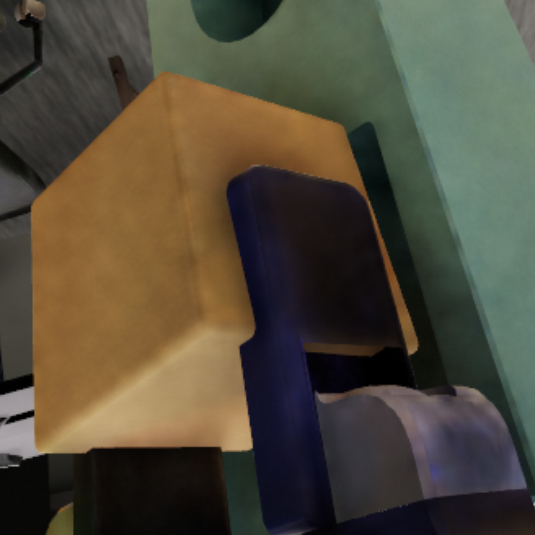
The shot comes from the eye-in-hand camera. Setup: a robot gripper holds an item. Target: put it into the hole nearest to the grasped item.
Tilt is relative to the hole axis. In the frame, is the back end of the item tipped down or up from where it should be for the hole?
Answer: up
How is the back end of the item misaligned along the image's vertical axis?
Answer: Tilted up
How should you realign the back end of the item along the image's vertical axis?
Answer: Tilt it down
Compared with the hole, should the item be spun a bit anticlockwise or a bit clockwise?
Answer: clockwise
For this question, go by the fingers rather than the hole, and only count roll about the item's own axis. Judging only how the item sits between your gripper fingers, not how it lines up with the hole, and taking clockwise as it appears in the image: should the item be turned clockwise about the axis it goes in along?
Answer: Yes
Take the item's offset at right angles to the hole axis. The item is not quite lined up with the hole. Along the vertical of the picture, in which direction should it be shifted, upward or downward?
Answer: Downward
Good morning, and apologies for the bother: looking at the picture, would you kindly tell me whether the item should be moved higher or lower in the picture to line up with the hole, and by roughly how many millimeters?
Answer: Lower, by 0.7 mm
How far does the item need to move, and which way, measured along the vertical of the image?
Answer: 0.7 mm toward the bottom
